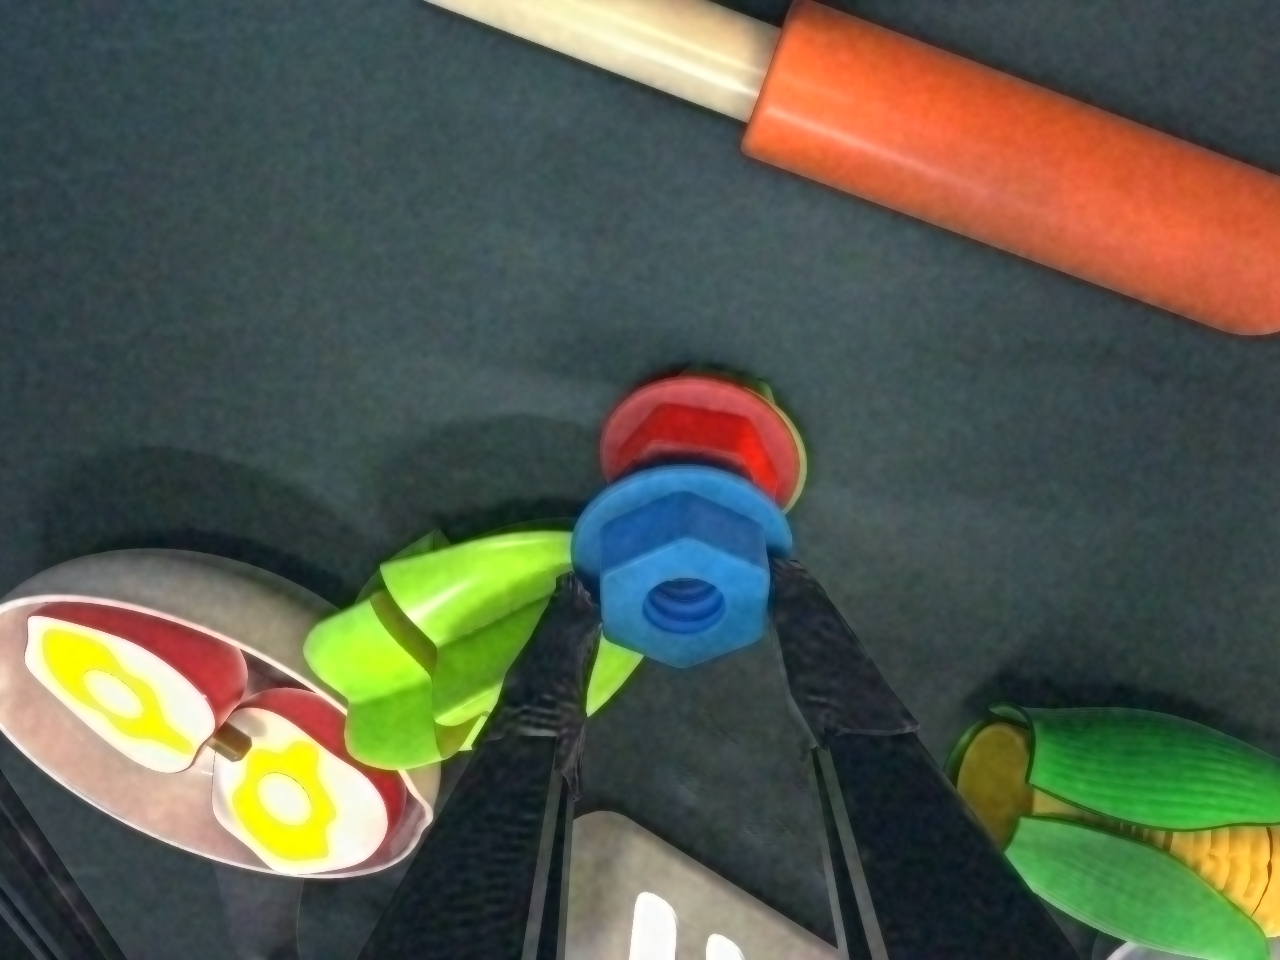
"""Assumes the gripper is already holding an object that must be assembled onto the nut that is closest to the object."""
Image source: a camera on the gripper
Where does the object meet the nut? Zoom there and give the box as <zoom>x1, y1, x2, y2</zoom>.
<zoom>530, 390, 850, 710</zoom>
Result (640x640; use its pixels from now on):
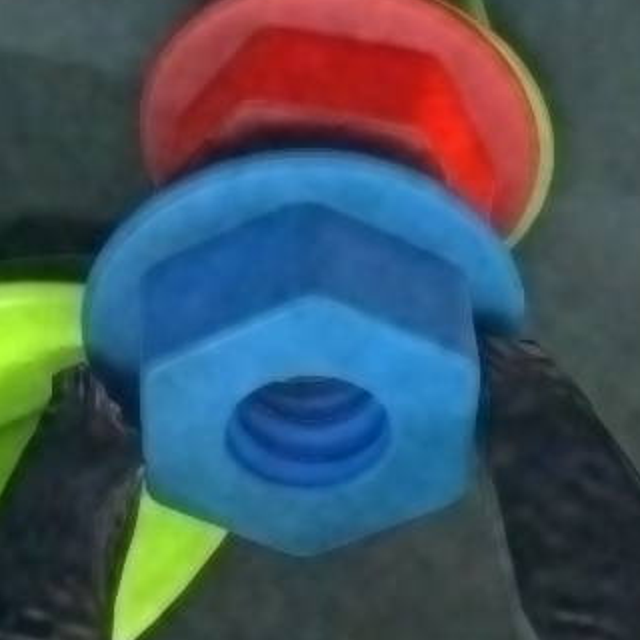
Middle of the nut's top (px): (314, 234)
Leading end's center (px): (301, 316)
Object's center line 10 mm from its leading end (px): (307, 407)
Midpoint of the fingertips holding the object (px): (301, 361)
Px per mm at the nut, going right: 12.4
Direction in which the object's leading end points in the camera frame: [-0.01, -0.62, 0.79]
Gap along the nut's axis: 7.0 mm
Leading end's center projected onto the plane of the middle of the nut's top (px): (314, 258)
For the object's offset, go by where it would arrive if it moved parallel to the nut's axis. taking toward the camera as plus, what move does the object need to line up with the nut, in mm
+2.6 mm
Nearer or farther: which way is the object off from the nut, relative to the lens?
Farther
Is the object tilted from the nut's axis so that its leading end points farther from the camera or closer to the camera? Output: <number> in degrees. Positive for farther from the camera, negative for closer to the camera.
2
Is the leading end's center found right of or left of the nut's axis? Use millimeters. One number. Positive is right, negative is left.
0.5
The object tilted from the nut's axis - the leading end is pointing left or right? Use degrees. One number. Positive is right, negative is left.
-11
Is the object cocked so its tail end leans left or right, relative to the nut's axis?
Right
